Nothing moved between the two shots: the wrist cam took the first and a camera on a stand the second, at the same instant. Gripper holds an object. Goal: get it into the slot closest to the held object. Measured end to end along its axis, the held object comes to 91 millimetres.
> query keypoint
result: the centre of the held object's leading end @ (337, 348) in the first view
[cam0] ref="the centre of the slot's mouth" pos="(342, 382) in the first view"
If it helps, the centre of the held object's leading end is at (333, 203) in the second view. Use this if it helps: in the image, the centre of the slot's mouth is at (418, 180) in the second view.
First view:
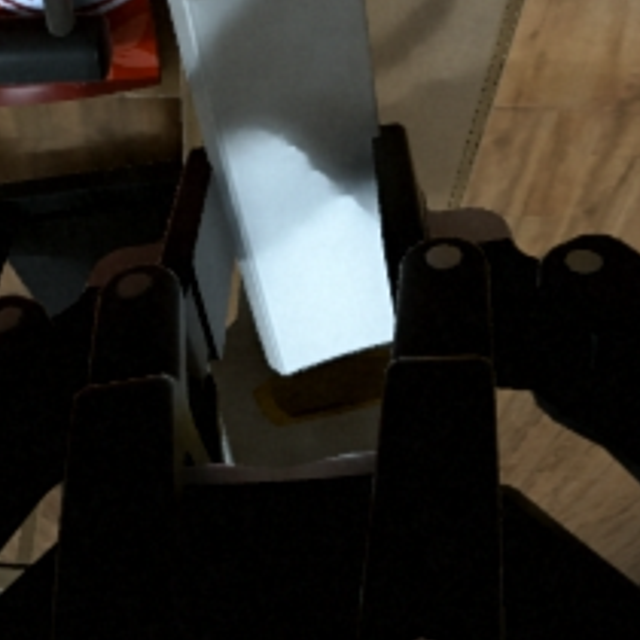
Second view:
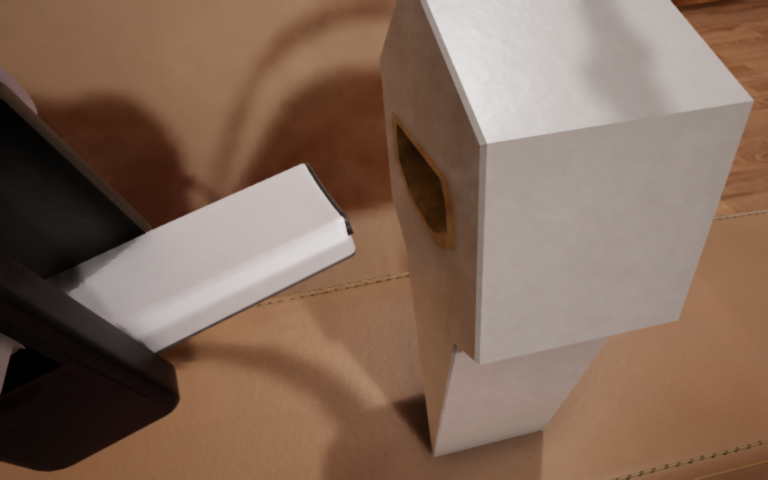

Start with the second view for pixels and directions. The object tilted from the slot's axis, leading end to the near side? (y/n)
No
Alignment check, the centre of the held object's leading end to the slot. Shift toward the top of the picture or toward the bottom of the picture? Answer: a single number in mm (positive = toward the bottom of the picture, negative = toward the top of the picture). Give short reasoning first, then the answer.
Leading end at (333, 203), slot at (418, 180)
Gap along the axis ≈ 17.1 mm
Pushed straight in, it lands at (422, 188)
Its miss has a component of 7.8 px toward the bottom of the picture
Scale that way ≈ 5.23 px/mm
Offset = 7.8 / 5.23 = 1.5 mm
Answer: -1.5
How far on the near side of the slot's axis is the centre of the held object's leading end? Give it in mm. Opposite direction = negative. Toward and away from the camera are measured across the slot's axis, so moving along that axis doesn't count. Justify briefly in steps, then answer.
The second view: leading end at (333, 203), slot at (418, 180)
The first view: leading end at (337, 348), slot at (342, 382)
Let g be the gap along the axis, d the offset away from the second view's camera, and s the offset downward in the second view
s ≈ 1.5 mm
In the second view it looks 16.0 mm out along the axis: 0.98 g + 0.22 d = 16.0
In the first view it looks 7.3 mm out along the axis: 0.5 g + 0.71 d + 0.5 s = 7.3
Solving: g = 16.9 mm, d = -2.7 mm
Answer: 2.7
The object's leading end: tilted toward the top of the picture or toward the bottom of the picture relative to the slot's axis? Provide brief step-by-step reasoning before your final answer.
Leading end at (333, 203)
30 mm back along its center line: (178, 277)
If it were straight, that would be at (165, 231)
The difference has a component of 46.3 px toward the bottom of the picture
At about 5.71 px/mm, that's 46.3 / 5.71 = 8.1 mm
Its tail end leans asin(8.1 / 30) = 16° that way, so its leading end points toward the top of the picture
Answer: Up
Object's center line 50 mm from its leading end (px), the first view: (300, 170)
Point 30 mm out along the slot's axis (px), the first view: (358, 313)
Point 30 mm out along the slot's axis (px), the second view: (263, 207)
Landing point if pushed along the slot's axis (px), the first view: (329, 384)
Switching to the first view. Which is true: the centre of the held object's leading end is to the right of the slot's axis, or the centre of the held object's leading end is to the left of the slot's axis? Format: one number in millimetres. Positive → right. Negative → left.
-2.9
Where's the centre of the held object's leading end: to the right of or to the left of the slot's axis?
Left
